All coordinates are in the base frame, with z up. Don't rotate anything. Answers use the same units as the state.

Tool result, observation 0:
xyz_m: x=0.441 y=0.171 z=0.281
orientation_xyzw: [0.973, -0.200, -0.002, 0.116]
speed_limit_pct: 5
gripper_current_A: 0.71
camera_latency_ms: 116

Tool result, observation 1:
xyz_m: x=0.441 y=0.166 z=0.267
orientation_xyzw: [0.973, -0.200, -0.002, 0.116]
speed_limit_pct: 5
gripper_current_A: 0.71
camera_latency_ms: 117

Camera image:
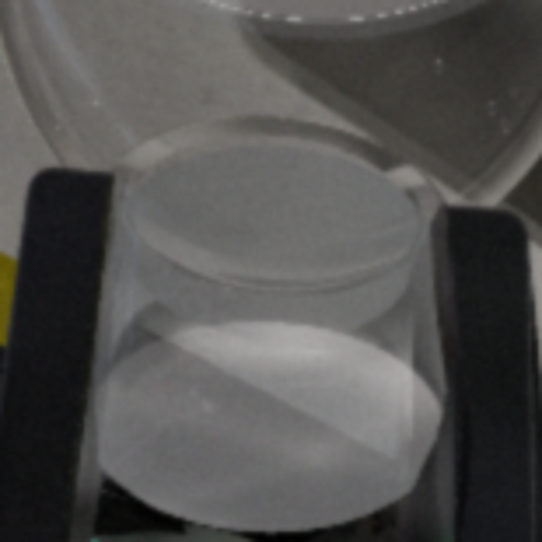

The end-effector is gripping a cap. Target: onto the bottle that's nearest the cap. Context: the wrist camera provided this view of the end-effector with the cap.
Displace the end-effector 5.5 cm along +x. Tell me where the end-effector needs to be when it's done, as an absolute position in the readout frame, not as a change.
x=0.496 y=0.166 z=0.267
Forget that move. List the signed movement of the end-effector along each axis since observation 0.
x=0.000 y=-0.005 z=-0.014
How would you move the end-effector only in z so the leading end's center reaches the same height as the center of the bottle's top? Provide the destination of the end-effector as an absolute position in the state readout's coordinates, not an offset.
x=0.441 y=0.166 z=0.265
